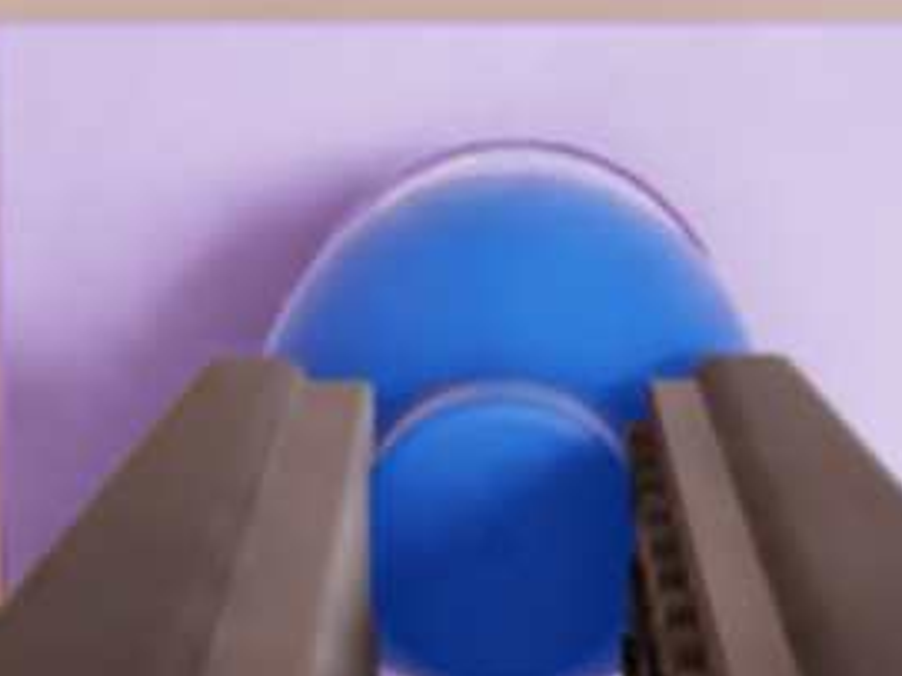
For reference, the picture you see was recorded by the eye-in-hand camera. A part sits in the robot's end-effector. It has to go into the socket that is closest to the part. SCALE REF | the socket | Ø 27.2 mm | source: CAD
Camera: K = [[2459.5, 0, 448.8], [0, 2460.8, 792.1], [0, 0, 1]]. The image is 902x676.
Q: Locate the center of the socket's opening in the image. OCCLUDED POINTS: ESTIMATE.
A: (513, 367)
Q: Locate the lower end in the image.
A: (516, 357)
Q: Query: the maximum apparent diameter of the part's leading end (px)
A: 410 px
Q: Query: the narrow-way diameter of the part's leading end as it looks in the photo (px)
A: 405 px
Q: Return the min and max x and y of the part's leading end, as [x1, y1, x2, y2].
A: [312, 146, 721, 555]
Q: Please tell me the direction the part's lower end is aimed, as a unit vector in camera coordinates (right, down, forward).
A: [0.04, -0.36, 0.93]
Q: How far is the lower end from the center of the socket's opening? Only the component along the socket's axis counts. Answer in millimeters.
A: Unclear when looking along the axis: probably 0 to 12 mm. A side view would help.
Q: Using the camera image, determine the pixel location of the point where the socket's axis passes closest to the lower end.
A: (518, 358)
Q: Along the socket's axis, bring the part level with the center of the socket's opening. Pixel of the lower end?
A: (511, 365)
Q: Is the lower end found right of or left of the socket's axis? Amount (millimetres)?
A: left, 0.1 mm
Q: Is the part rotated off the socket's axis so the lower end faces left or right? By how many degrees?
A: right, 3°
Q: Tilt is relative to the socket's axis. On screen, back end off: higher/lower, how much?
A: Lower, 15°
